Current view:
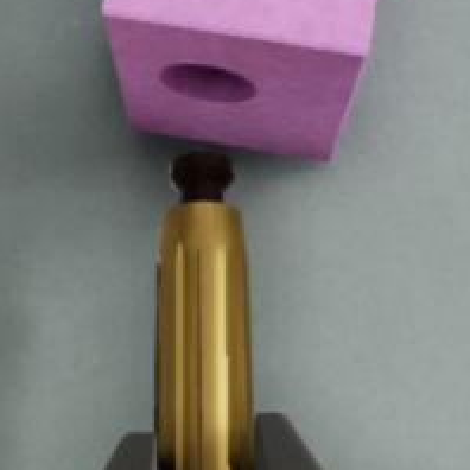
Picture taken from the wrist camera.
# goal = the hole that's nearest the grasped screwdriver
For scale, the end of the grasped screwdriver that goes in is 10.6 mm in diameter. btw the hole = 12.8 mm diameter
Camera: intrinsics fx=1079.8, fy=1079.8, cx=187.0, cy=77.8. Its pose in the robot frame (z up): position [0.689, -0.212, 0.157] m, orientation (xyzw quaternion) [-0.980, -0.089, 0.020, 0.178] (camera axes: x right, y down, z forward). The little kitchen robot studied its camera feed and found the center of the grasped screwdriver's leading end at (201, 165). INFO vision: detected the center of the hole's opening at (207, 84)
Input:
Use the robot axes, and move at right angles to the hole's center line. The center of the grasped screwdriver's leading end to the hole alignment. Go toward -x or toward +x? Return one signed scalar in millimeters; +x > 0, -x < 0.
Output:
-1.4
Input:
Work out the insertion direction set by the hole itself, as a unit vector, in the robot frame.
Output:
[0.00, 1.00, 0.00]
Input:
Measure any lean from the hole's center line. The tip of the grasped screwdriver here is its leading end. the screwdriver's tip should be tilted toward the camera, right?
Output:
yes
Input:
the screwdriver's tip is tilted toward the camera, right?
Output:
no
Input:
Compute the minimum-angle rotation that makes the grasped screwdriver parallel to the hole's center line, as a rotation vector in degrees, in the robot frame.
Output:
[11, 0, -11]
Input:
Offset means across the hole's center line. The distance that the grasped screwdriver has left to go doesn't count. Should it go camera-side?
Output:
No.
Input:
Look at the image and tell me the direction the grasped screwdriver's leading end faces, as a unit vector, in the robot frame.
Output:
[-0.18, 0.96, -0.19]
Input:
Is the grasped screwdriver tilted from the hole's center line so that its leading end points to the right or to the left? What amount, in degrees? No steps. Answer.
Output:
left, 10°
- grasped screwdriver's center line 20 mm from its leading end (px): (203, 326)
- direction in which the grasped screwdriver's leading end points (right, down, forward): [0.00, -0.85, 0.52]
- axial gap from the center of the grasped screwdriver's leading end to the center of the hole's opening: 12.2 mm
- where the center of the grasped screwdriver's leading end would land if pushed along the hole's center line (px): (218, 72)
